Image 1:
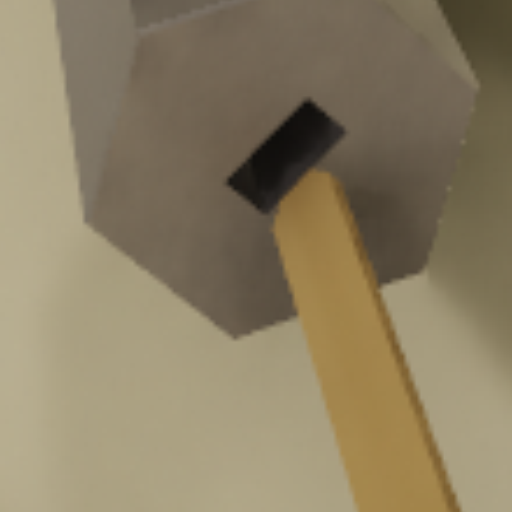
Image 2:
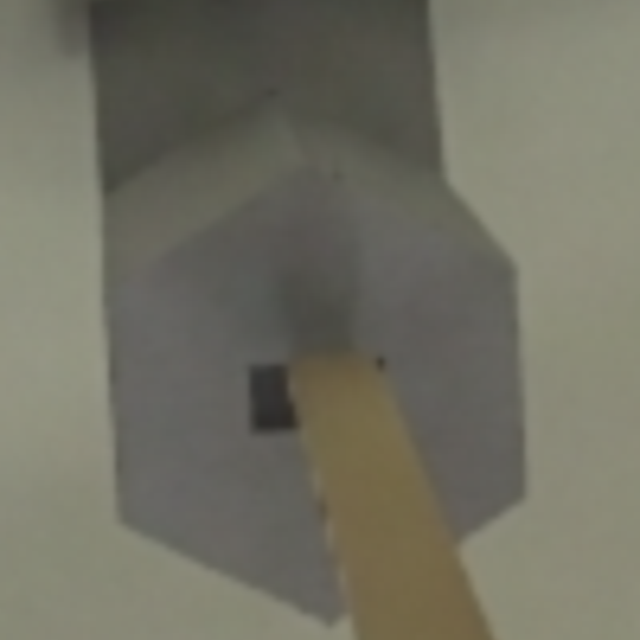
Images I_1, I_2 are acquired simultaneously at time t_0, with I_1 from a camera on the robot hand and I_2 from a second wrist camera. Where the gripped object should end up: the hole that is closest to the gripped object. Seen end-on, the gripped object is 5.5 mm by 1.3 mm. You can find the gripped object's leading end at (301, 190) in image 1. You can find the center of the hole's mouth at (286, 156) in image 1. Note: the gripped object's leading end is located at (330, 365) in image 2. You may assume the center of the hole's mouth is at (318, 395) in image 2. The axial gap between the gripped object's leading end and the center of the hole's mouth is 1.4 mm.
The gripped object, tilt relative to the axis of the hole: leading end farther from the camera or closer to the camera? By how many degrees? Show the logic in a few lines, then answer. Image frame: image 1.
If it were straight, the gripped object would be seen about 29° from end-on
It's seen about 29° from end-on
Its tail end leans 29 - 29 = 0°
Answer: 0°
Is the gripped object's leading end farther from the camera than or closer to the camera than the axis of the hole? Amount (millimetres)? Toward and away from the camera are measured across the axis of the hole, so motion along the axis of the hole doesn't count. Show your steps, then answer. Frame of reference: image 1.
Leading end at (301, 190), hole at (286, 156)
Gap along the axis ≈ 1.4 mm
Pushed straight in, it lands at (298, 181)
Its miss has a component of 27.2 px farther from the camera
Scale that way ≈ 12.55 px/mm
Offset = 27.2 / 12.55 = 2.2 mm
Answer: Farther, 2.2 mm
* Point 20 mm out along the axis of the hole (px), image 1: (332, 302)
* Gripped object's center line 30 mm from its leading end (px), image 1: (380, 427)
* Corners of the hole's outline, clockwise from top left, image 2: (248, 366), (383, 358), (387, 424), (252, 433)
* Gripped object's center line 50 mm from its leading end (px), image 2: (379, 509)
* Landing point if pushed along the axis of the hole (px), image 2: (328, 362)
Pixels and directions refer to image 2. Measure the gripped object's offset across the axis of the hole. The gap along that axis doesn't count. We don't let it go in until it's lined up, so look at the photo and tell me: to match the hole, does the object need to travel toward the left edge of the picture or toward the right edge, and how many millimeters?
Toward the left edge, 0.7 mm
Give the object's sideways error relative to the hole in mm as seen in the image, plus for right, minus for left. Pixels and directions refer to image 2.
+0.7 mm
